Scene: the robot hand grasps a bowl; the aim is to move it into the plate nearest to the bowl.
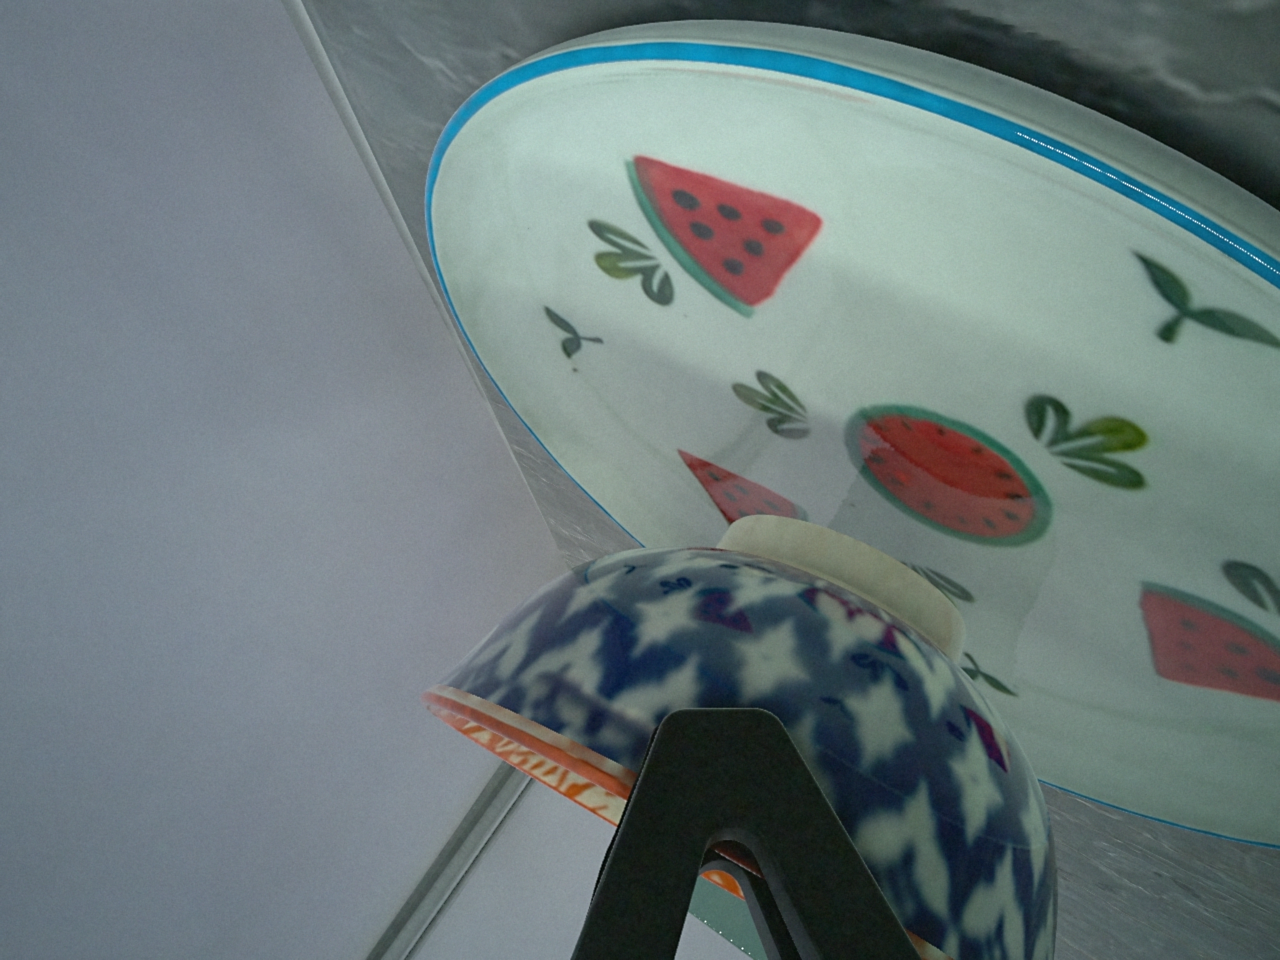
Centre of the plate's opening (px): [867, 534]
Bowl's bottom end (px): [843, 581]
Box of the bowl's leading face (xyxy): [730, 510, 968, 646]
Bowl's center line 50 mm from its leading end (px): [730, 820]
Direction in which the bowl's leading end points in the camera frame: [0.47, -0.82, 0.33]
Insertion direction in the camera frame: [0.56, -0.76, 0.31]
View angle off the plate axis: 67°
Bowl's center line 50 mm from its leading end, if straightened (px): [705, 804]
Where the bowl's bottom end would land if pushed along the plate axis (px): [862, 551]

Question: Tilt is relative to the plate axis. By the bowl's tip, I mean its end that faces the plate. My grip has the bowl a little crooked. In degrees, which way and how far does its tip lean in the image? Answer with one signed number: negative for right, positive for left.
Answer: 6°

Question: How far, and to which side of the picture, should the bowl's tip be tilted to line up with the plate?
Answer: 6° to the right

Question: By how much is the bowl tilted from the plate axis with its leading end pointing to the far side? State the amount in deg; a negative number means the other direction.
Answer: 0

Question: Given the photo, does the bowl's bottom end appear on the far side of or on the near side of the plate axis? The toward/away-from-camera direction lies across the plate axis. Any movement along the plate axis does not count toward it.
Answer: Far side
